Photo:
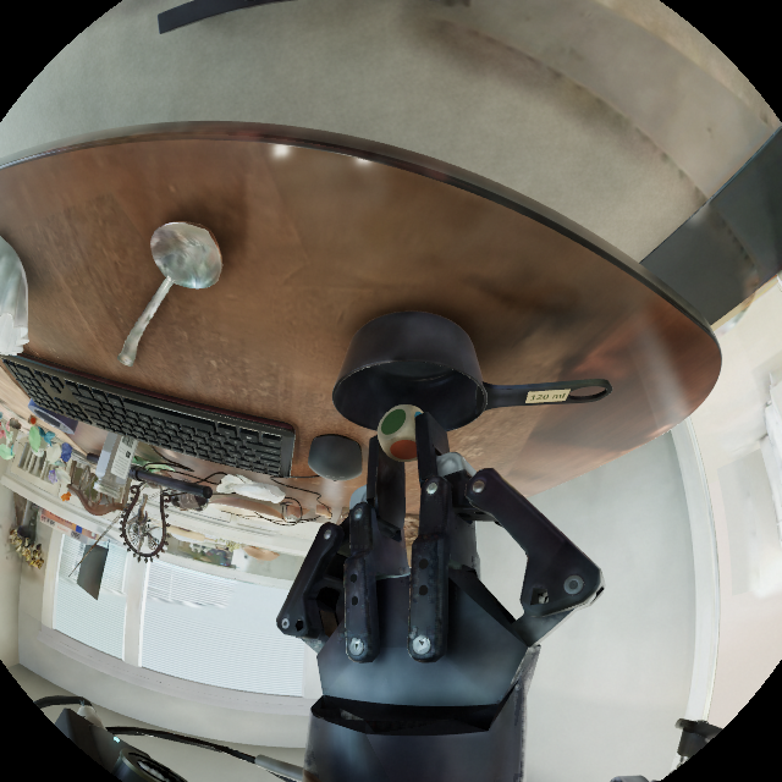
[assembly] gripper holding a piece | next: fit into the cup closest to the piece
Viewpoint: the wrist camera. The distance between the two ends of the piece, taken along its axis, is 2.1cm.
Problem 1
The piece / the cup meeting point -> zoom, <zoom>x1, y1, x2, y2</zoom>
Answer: <zoom>290, 260, 560, 530</zoom>
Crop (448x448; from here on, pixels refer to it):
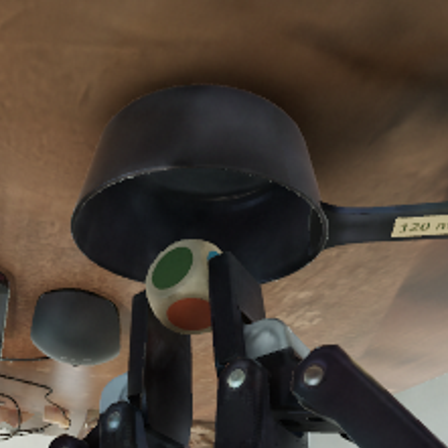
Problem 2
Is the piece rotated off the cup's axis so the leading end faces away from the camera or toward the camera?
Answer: away
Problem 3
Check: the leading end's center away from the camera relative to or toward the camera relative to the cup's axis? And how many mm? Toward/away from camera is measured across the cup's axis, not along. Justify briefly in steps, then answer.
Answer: Leading end at [192, 262], cup at [198, 239]
Gap along the axis ≈ 10.3 mm
Pushed straight in, it lands at [194, 233]
Its miss has a component of 6.1 px toward the camera
Scale that way ≈ 1.5 px/mm
Offset = 6.1 / 1.5 = 4.1 mm
So: 4.1 mm toward
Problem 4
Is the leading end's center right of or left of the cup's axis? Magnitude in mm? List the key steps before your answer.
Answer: Leading end at [192, 262], cup at [198, 239]
Gap along the axis ≈ 10.3 mm
Pushed straight in, it lands at [194, 233]
Its miss has a component of 4.5 px left
Scale that way ≈ 3.06 px/mm
Offset = 4.5 / 3.06 = 1.5 mm
So: 1.5 mm left
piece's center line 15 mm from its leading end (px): [192, 298]
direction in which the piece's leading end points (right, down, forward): [0.04, -0.65, 0.75]
